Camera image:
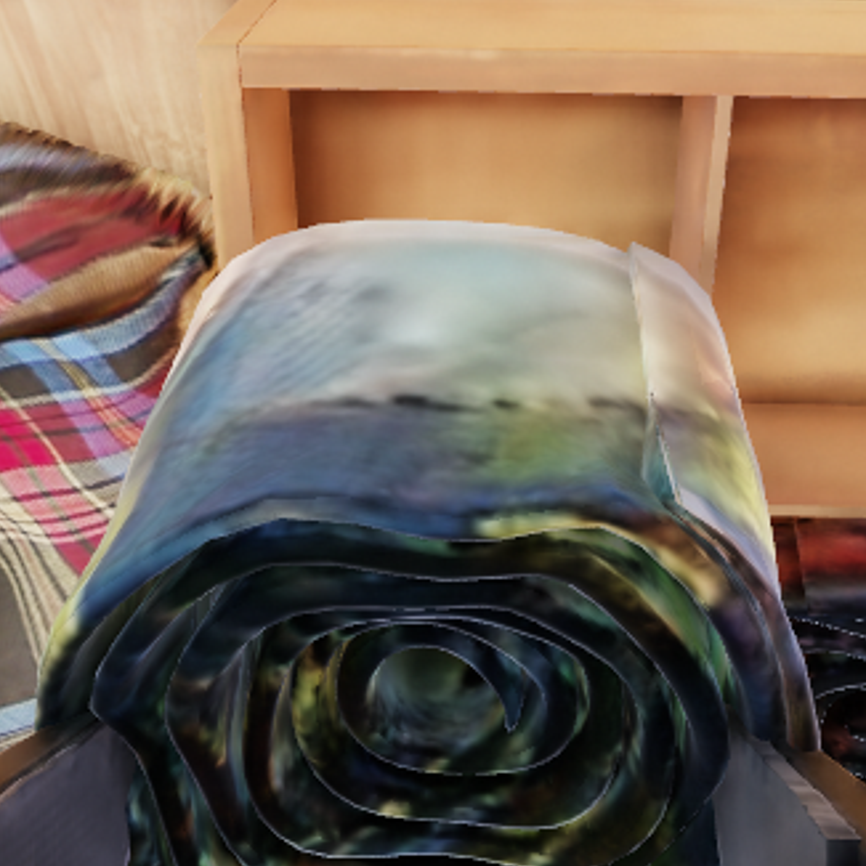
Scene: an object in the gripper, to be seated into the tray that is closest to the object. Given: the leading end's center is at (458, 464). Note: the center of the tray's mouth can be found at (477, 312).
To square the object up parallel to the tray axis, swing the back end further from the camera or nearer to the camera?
nearer
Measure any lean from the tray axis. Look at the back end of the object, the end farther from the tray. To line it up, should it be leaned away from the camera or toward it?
Toward it
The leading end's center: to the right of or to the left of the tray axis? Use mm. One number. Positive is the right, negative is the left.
-1.1
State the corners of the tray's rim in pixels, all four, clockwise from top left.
(239, 84), (720, 92), (677, 504), (276, 495)
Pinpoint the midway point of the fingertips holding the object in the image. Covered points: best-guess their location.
(434, 683)
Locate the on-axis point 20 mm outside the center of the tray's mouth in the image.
(474, 360)
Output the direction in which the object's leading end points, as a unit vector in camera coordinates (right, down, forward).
[0.03, -0.60, 0.80]
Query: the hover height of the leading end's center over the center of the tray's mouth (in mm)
55.0 mm
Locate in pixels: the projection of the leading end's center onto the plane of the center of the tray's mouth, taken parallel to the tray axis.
(471, 313)
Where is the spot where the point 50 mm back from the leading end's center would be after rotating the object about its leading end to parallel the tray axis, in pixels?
(439, 687)
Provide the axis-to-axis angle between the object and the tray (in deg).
6°
